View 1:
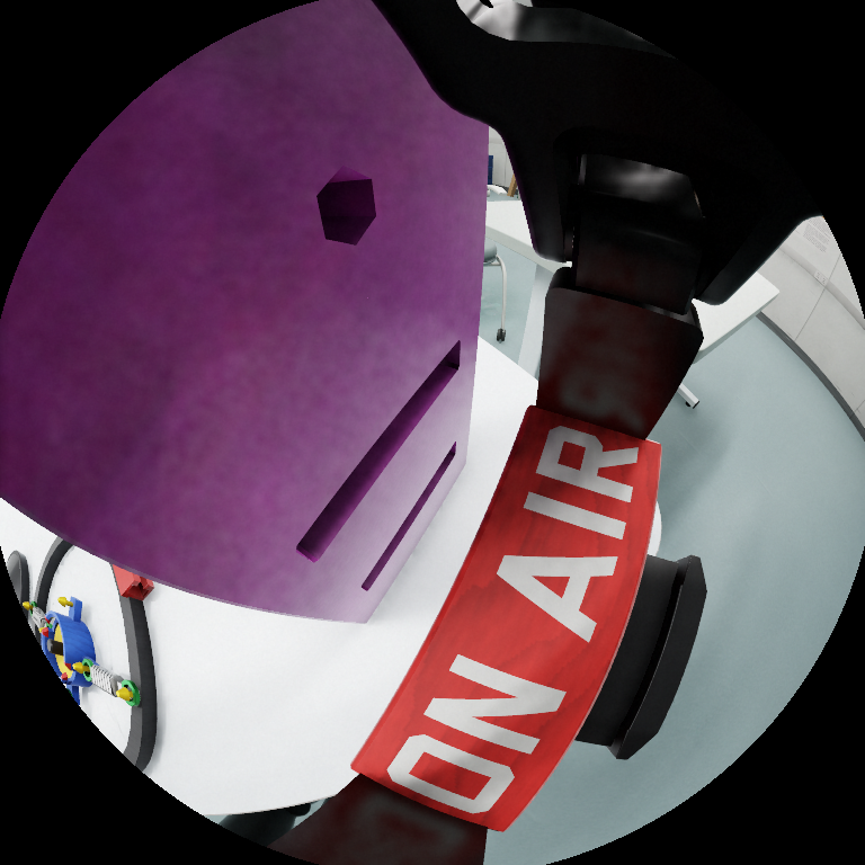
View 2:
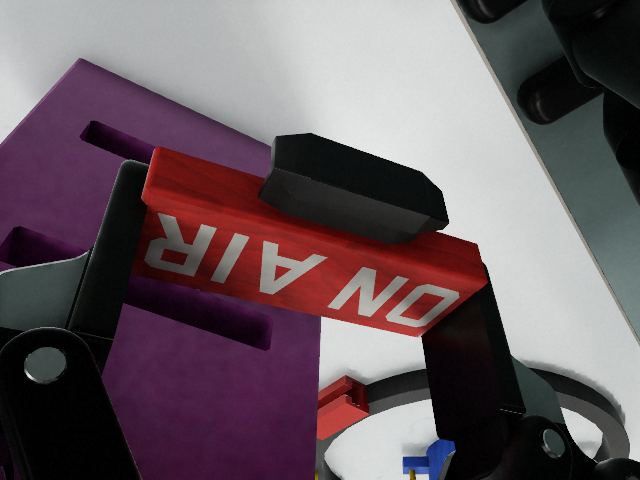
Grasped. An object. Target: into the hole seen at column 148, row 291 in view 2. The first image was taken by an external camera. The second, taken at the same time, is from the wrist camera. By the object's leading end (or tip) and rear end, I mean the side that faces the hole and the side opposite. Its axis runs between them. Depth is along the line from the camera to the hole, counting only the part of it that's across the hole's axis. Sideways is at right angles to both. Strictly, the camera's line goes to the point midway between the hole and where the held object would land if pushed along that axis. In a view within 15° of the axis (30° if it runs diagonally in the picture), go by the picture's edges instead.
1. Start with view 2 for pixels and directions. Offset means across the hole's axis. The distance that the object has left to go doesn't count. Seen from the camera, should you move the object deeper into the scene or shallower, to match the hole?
Deeper
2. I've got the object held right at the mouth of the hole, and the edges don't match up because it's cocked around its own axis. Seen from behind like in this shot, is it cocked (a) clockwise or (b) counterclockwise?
b
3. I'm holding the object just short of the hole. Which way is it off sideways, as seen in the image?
Right.
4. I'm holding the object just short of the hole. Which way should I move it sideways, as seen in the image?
Left.
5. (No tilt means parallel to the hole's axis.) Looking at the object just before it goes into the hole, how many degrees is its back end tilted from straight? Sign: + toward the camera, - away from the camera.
+7.3°
